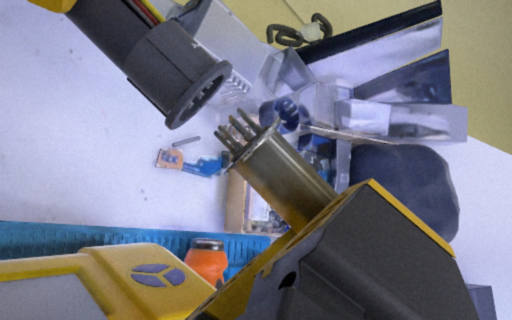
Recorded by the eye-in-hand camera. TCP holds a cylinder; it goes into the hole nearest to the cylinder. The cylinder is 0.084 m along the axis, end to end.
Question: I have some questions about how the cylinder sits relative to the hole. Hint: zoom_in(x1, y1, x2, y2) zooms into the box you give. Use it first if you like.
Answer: zoom_in(140, 50, 370, 280)
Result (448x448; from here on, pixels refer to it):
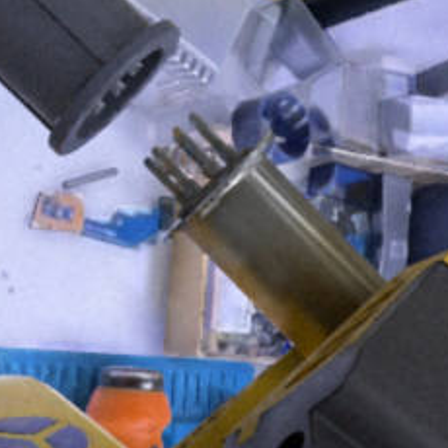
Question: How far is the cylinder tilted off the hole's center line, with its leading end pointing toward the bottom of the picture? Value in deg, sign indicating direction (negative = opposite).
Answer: -2
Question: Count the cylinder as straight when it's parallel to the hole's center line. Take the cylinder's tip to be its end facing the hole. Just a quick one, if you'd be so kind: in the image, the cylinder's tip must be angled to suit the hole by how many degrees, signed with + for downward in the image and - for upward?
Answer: +2°
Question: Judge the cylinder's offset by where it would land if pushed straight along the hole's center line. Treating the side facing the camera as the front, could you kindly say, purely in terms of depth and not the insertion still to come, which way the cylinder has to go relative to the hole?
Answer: Toward the front
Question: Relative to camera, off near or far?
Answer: Far
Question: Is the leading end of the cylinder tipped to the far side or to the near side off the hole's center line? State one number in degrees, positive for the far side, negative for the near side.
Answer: -1
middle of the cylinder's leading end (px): (168, 135)
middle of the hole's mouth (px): (120, 94)
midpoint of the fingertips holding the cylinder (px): (381, 332)
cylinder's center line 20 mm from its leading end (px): (243, 213)
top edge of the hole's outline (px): (164, 49)
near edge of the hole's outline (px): (112, 86)
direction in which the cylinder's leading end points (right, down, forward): [-0.70, -0.72, -0.04]
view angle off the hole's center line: 81°
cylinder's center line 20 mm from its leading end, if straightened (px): (246, 211)
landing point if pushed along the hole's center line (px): (131, 98)
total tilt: 2°
